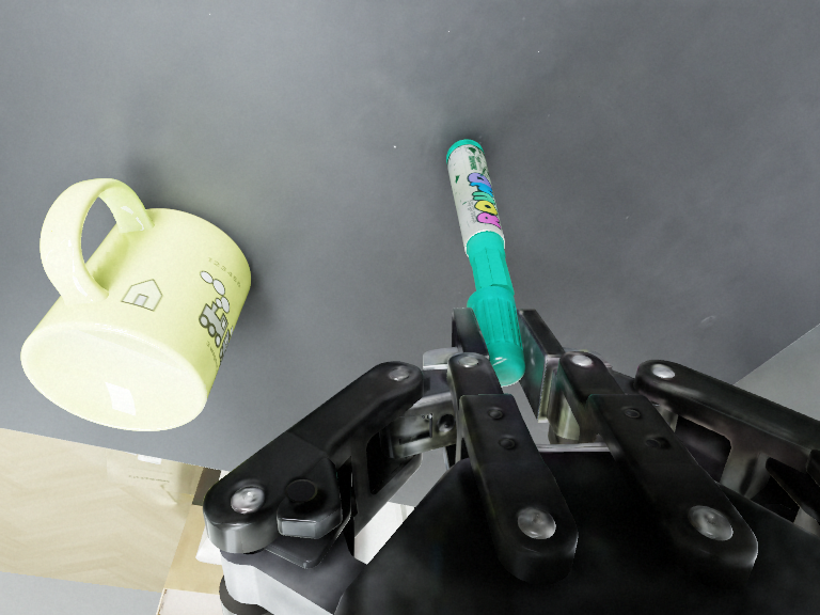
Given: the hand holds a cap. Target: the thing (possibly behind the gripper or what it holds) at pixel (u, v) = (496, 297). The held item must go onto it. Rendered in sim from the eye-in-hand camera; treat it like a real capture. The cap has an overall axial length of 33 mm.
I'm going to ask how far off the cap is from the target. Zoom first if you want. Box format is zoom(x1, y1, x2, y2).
zoom(430, 290, 560, 420)
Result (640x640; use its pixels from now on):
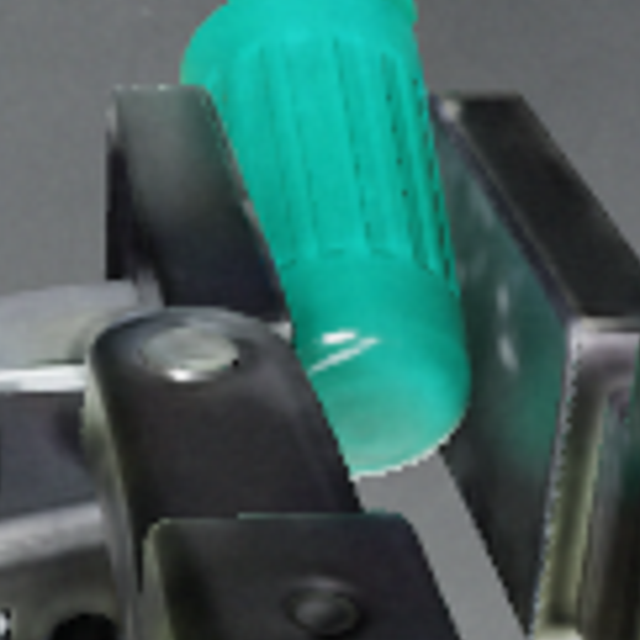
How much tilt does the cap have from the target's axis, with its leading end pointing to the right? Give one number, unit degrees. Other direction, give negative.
1
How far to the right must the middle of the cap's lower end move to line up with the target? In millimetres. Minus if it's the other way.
3
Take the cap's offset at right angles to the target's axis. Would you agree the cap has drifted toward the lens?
No
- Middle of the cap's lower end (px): (296, 66)
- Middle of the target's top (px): (327, 34)
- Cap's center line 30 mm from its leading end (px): (350, 387)
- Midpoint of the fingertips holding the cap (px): (296, 227)
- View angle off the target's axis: 42°
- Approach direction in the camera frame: [-0.01, -0.67, 0.74]
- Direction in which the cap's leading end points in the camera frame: [0.01, -0.69, 0.73]
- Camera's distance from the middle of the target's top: 17.4 cm
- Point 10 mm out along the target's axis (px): (348, 128)
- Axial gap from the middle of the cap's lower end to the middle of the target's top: 1 mm
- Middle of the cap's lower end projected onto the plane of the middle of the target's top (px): (294, 55)
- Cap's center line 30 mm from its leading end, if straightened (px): (361, 382)
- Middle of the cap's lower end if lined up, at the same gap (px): (329, 44)
